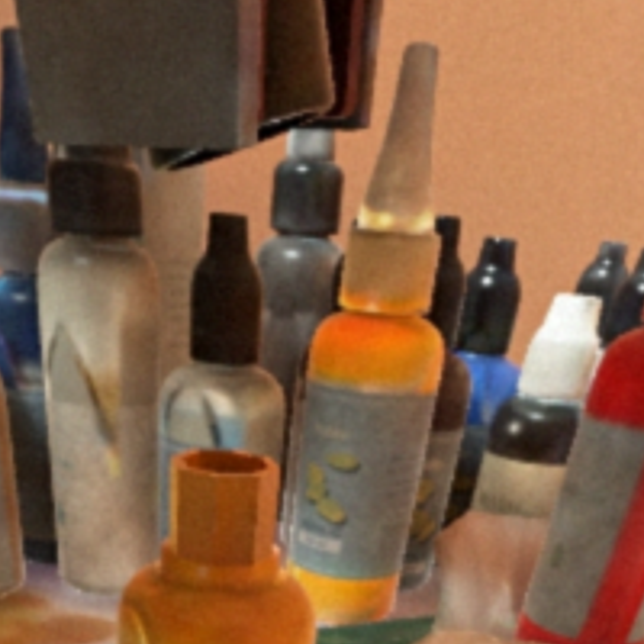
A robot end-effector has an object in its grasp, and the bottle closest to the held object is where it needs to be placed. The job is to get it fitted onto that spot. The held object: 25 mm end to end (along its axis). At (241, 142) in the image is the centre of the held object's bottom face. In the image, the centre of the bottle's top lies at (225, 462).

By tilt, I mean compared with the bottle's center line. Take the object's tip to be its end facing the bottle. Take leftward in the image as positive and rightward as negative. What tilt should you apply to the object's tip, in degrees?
18°
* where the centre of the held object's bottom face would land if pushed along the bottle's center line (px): (224, 474)
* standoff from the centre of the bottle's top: 30.2 mm
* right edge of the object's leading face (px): (334, 107)
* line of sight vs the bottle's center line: 78°
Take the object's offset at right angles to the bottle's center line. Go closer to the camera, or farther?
Farther.
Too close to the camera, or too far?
Too close.
